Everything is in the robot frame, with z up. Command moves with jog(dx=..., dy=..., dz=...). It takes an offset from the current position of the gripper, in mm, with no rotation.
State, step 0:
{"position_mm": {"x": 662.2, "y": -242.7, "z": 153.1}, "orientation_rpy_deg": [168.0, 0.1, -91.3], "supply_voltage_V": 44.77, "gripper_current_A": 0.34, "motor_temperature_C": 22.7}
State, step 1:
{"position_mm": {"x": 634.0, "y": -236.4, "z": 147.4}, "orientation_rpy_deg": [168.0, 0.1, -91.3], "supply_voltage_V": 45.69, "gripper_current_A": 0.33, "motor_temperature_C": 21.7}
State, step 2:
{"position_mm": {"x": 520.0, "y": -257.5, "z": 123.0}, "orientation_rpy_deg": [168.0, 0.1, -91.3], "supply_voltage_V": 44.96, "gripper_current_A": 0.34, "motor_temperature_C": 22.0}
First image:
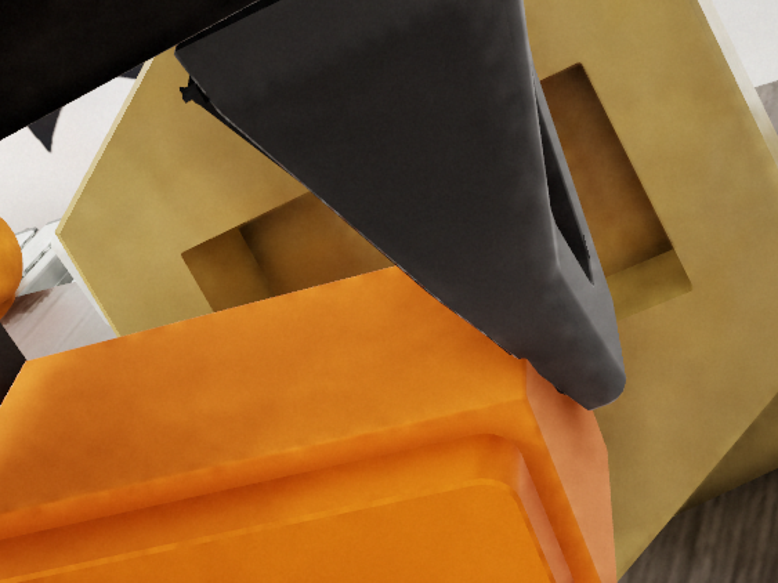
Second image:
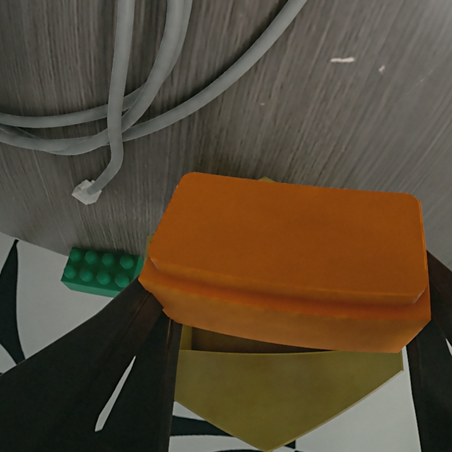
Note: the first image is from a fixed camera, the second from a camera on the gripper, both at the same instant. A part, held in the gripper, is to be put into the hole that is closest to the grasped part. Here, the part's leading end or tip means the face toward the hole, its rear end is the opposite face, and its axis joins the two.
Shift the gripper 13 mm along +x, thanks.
jog(dx=13.0, dy=0.0, dz=0.0)

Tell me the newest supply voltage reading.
44.96 V
